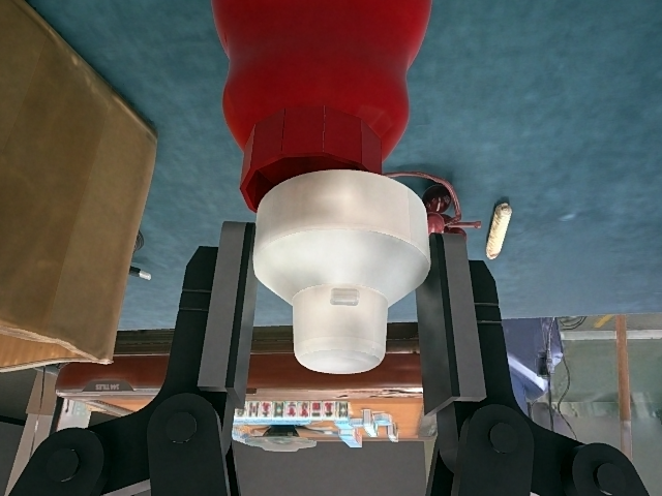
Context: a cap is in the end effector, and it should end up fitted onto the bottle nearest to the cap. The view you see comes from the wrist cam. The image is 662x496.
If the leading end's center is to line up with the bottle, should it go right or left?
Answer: Left
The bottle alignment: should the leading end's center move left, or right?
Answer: Left
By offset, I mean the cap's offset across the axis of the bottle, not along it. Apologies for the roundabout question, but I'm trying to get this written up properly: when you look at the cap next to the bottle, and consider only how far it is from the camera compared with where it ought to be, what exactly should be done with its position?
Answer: Move it closer to the camera
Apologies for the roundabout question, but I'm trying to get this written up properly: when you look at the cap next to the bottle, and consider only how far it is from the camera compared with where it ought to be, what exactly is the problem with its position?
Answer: It's too far from the camera
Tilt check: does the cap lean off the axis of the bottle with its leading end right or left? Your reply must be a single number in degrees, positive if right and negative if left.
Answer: 0
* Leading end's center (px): (341, 219)
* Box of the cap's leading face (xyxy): [257, 168, 425, 258]
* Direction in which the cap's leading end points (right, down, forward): [0.02, -0.88, 0.47]
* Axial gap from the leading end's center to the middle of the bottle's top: 5.2 mm
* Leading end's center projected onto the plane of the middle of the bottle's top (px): (341, 202)
